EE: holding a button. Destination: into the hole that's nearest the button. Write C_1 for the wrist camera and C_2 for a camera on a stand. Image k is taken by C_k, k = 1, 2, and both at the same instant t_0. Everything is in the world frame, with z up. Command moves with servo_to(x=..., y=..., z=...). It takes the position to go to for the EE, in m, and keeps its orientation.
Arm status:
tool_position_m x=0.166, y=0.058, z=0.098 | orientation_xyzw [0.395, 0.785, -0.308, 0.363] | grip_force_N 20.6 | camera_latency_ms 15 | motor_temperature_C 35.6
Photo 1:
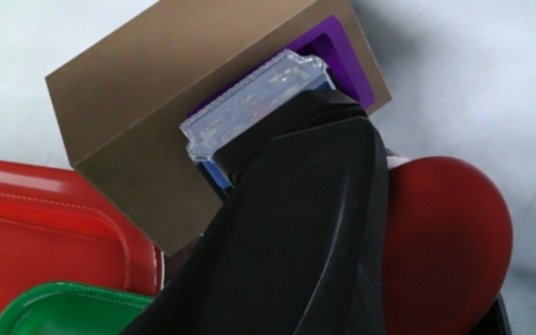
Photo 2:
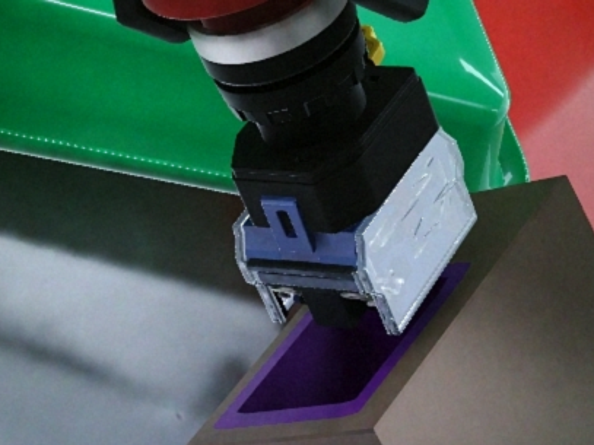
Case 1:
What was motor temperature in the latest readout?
35.6 C
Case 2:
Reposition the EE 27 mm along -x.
servo_to(x=0.139, y=0.058, z=0.098)
